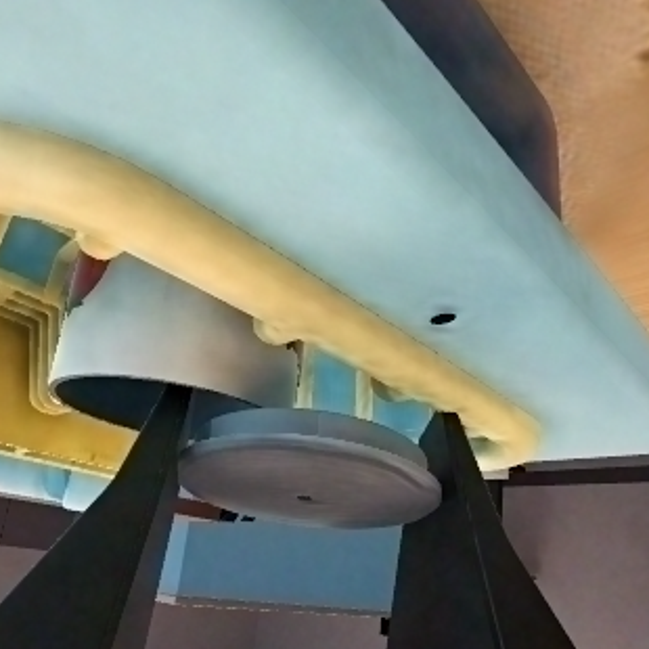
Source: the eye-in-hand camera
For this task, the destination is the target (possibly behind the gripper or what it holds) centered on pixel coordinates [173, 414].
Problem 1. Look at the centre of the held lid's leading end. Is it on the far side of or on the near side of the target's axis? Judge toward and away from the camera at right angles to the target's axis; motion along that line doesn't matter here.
near side
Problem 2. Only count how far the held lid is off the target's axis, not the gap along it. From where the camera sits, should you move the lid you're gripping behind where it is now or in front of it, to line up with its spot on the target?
Behind
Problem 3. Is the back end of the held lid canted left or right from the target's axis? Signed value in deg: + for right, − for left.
-1
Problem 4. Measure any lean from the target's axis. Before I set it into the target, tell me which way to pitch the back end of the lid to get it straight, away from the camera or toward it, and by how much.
Away from the camera by 9°
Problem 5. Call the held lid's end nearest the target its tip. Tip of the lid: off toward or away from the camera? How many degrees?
Away, 9°
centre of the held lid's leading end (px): (309, 457)
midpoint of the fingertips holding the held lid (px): (322, 404)
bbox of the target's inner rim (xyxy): [54, 373, 284, 442]
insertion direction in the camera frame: [0.11, -0.96, 0.25]
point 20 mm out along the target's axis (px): (154, 520)
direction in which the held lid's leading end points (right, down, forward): [0.11, -0.91, 0.39]
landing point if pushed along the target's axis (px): (313, 425)
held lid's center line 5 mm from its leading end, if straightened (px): (306, 485)
